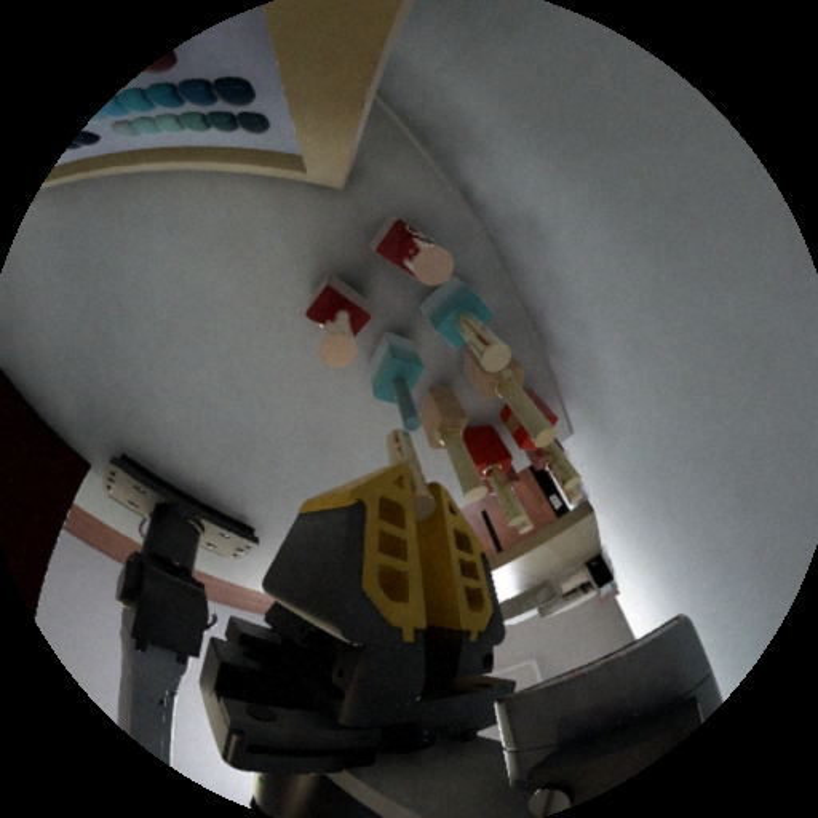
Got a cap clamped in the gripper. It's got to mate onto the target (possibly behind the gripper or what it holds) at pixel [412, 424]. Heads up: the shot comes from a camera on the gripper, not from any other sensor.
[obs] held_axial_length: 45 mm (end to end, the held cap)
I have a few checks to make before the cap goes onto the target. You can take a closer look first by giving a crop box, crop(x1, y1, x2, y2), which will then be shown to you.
crop(280, 370, 440, 530)
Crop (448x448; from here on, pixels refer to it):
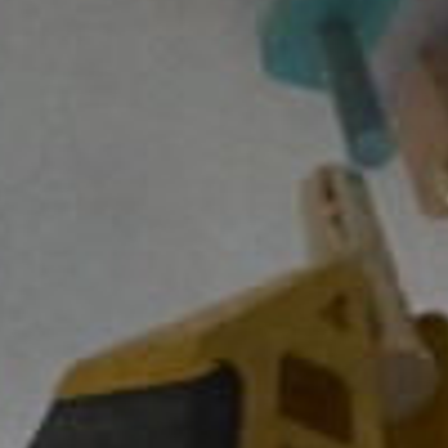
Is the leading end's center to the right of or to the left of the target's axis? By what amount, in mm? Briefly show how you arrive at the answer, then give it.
Leading end at [332, 193], target at [372, 150]
Gap along the axis ≈ 5.6 mm
Pushed straight on, it lands at [326, 172]
Its miss has a component of 49.8 px left
Scale that way ≈ 5.64 px/mm
Offset = 49.8 / 5.64 = 8.8 mm
So: left, 8.8 mm
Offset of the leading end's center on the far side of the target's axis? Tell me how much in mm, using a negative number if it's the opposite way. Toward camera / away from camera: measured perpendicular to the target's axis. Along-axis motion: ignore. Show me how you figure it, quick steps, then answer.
Leading end at [332, 193], target at [372, 150]
Gap along the axis ≈ 5.6 mm
Pushed straight on, it lands at [326, 172]
Its miss has a component of 8.2 px to the far side
Scale that way ≈ 4.12 px/mm
Offset = 8.2 / 4.12 = 2.0 mm
So: 2.0
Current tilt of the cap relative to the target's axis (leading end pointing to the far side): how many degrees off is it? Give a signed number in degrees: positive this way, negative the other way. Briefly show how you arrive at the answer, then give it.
Leading end at [332, 193]
30 mm back along its center line: [363, 312]
If it were straight, that would be at [368, 331]
The difference has a component of 17.3 px to the near side
At about 3.97 px/mm, that's 17.3 / 3.97 = 4.4 mm
Its back end leans asin(4.4 / 30) = 8° that way, so its leading end points to the far side
So: 8
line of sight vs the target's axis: 43°
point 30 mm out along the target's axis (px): [414, 278]
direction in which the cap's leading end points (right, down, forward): [-0.18, -0.49, 0.85]
